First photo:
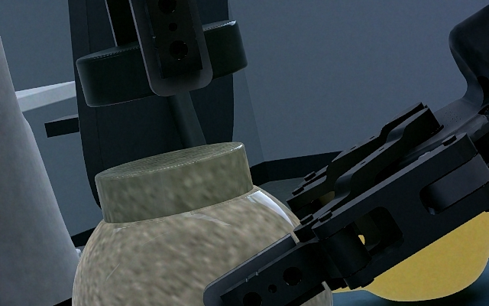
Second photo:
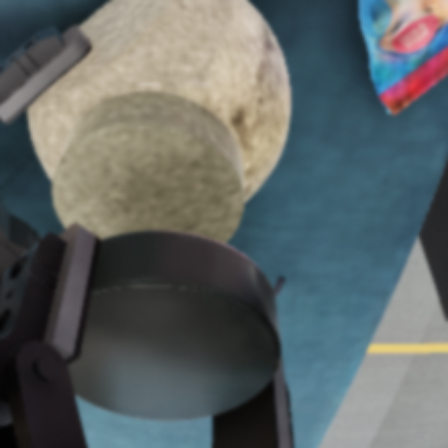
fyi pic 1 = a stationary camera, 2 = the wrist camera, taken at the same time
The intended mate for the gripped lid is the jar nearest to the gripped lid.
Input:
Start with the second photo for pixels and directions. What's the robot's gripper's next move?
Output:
Shift the gripped lid 8 mm left and 16 mm toward the camera. Then guide it straight on.
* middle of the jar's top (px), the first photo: (168, 159)
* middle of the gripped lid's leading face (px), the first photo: (168, 86)
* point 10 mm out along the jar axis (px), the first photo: (162, 131)
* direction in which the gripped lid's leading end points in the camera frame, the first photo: [0.24, 0.96, 0.11]
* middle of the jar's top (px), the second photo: (146, 204)
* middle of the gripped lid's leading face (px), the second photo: (163, 310)
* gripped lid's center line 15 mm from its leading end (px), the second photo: (160, 354)
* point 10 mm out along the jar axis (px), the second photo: (143, 229)
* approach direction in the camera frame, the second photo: [0.05, -0.55, 0.83]
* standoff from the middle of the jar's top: 24 mm
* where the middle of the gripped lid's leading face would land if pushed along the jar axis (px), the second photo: (168, 246)
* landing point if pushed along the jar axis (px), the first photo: (182, 151)
